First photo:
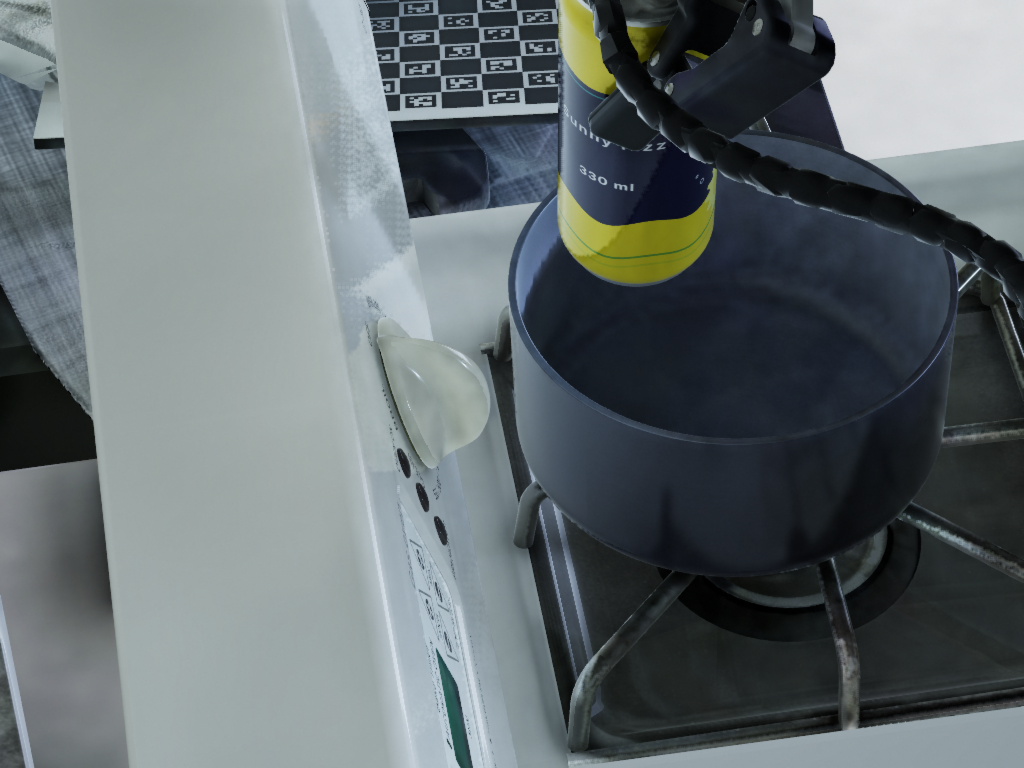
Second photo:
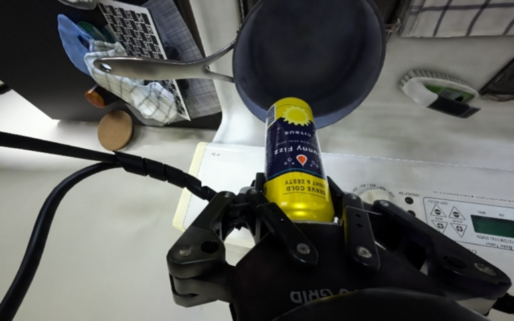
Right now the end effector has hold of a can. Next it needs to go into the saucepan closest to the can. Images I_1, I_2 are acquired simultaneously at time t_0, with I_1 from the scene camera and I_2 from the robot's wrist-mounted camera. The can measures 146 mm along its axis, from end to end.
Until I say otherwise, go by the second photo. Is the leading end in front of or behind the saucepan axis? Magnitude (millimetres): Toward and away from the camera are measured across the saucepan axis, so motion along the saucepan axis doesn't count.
behind, 35.0 mm

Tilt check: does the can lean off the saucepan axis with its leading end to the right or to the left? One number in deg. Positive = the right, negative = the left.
-8

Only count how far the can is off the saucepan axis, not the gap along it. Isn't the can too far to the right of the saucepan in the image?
No

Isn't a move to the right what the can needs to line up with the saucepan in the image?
Yes
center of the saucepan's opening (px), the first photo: x=732, y=279
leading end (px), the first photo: x=635, y=234
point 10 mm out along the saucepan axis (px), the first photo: x=733, y=260
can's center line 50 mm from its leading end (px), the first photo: x=637, y=147
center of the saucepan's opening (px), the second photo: x=299, y=79
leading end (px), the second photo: x=288, y=114
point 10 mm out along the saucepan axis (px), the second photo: x=299, y=83
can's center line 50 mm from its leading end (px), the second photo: x=290, y=142
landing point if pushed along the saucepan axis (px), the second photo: x=289, y=104
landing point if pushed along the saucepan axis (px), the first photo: x=635, y=274

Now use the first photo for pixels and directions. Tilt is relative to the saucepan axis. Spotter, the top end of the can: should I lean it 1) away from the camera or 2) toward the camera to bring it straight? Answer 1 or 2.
1
